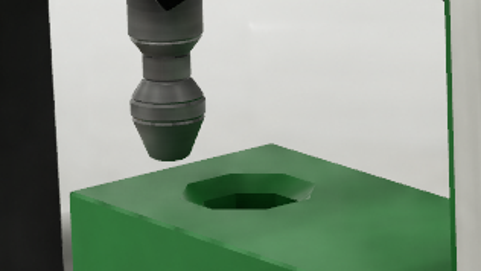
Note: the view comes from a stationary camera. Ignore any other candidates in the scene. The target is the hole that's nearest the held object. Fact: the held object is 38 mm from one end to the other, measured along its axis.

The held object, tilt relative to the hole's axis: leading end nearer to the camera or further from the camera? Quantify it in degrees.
nearer, 2 degrees

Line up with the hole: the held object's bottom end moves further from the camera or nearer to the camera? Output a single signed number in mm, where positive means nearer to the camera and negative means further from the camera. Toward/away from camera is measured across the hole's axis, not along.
0.7
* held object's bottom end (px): (169, 157)
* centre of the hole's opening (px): (247, 191)
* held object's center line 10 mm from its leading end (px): (166, 51)
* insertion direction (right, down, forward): [0.04, 0.94, 0.33]
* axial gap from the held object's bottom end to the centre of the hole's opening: 3.3 mm
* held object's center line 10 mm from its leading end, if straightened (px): (164, 52)
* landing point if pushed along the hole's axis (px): (171, 192)
